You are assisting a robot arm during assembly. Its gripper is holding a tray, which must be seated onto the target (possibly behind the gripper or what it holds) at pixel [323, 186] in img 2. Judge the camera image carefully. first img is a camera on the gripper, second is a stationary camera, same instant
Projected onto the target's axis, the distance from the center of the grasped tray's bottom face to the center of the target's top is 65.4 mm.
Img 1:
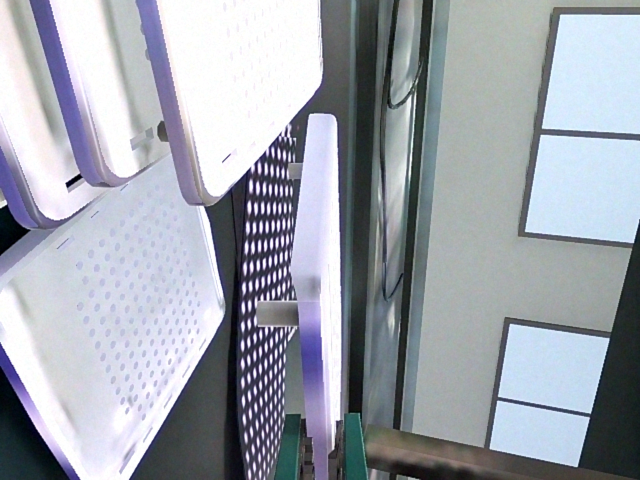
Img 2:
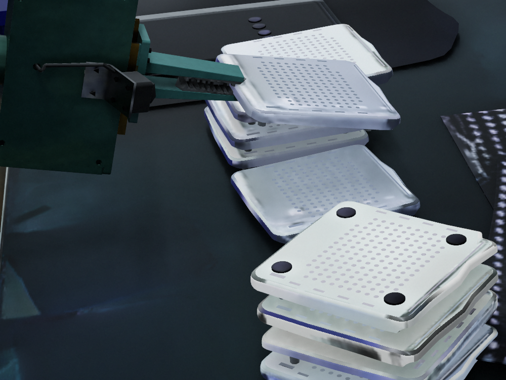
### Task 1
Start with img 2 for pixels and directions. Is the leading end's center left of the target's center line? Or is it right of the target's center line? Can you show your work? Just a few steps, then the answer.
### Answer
Leading end at (300, 106), target at (323, 186)
Gap along the axis ≈ 65.4 mm
Pushed straight on, it lands at (305, 181)
Its miss has a component of 17.4 px left
Scale that way ≈ 1.28 px/mm
Offset = 17.4 / 1.28 = 13.6 mm
=> Left

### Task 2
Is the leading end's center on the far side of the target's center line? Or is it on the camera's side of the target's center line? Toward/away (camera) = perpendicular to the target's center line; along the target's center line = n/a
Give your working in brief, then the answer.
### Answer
Img 2: leading end at (300, 106), target at (323, 186)
Img 1: leading end at (285, 324), target at (148, 308)
Let g be the gap along the axis, d the offset away from img 2's camera, and s the offset to the right in img 2
s ≈ -13.5 mm
In img 2 it looks 62.8 mm out along the axis: 0.89 g + 0.46 d = 62.8
In img 1 it looks -2.3 mm across the axis (down is positive): -0.87 d - 0.49 s = -2.3
Solving: g = 65.3 mm, d = 10.2 mm
=> Far side

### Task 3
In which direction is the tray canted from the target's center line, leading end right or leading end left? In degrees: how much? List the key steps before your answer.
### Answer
Leading end at (300, 106)
10 mm back along its center line: (302, 93)
If it were straight, that would be at (299, 94)
The difference has a component of 3.1 px right
At about 1.31 px/mm, that's 3.1 / 1.31 = 2.4 mm
Its back end leans asin(2.4 / 10) = 14° that way, so its leading end points left
=> Left, 14 degrees

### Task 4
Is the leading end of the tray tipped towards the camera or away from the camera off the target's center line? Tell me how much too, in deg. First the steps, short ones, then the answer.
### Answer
If it were straight, the tray would be seen about 65° from end-on
It's seen about 69° from end-on
Its back end leans 69 - 65 = 4° away from the camera, so its leading end points towards the camera
=> Towards, 4 degrees
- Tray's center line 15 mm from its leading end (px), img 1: (328, 324)
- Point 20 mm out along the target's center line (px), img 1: (191, 315)
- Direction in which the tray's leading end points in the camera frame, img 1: [-1.00, 0.01, 0.06]
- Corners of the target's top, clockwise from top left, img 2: (226, 172), (365, 141), (425, 201), (275, 237)
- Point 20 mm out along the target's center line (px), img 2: (321, 163)
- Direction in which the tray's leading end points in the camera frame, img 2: [-0.16, 0.90, 0.41]
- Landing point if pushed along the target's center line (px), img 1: (126, 298)

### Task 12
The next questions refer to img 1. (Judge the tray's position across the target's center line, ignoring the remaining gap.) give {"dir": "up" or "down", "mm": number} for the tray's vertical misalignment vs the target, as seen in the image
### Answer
{"dir": "up", "mm": 2.4}

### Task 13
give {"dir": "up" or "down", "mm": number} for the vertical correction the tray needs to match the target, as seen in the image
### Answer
{"dir": "down", "mm": 2.4}
